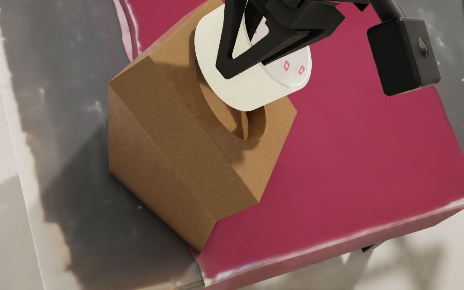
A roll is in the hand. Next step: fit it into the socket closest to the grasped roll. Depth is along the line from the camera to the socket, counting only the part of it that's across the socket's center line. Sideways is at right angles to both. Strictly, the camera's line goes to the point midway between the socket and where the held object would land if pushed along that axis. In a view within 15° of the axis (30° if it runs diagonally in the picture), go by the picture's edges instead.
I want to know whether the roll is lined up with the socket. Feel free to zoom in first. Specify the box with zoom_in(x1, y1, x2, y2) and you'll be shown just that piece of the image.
zoom_in(70, 0, 320, 250)
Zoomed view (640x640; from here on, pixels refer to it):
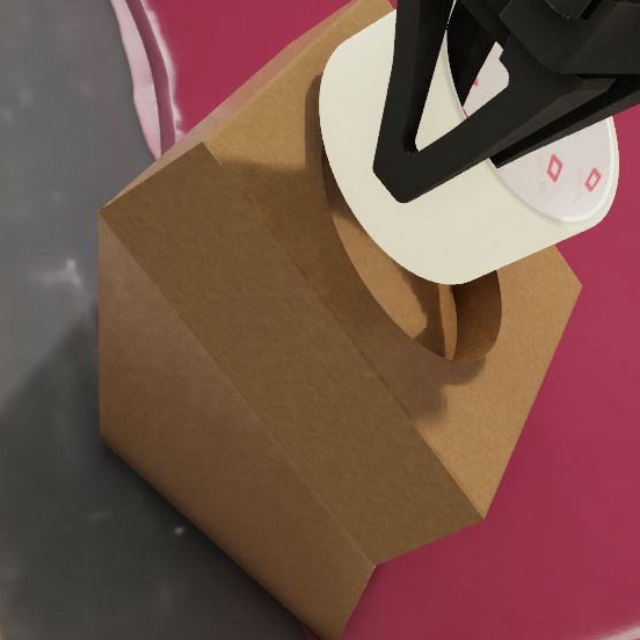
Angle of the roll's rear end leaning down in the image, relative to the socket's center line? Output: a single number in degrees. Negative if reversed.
3
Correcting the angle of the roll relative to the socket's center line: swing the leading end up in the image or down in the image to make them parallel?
down
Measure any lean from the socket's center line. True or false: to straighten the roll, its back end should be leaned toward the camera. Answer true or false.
false
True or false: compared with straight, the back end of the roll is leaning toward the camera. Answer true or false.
true
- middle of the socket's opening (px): (416, 232)
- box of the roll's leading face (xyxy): [318, 33, 503, 284]
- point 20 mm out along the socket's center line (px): (466, 204)
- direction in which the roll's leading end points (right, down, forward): [-0.72, 0.29, 0.62]
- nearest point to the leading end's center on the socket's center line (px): (440, 219)
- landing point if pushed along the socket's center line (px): (393, 171)
